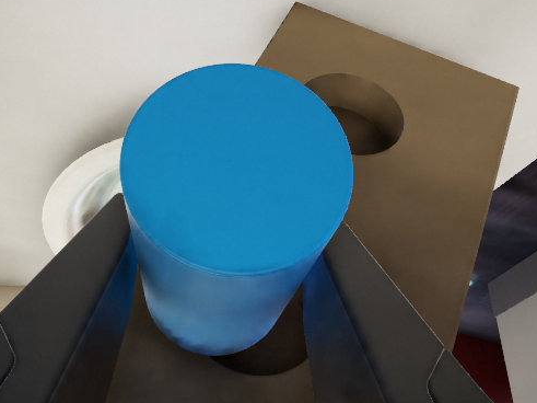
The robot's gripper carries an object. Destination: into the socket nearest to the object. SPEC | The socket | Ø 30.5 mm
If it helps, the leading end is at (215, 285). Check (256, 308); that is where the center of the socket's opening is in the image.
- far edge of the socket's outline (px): (270, 251)
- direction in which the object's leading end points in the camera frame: [-0.09, 0.34, 0.94]
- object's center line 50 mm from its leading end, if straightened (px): (248, 119)
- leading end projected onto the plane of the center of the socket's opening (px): (212, 298)
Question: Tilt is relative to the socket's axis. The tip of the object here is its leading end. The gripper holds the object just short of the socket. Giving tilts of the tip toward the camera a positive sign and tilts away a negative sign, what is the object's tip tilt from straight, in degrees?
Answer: -15°
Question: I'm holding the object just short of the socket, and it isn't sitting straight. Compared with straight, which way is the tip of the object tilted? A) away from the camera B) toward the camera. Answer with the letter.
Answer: A
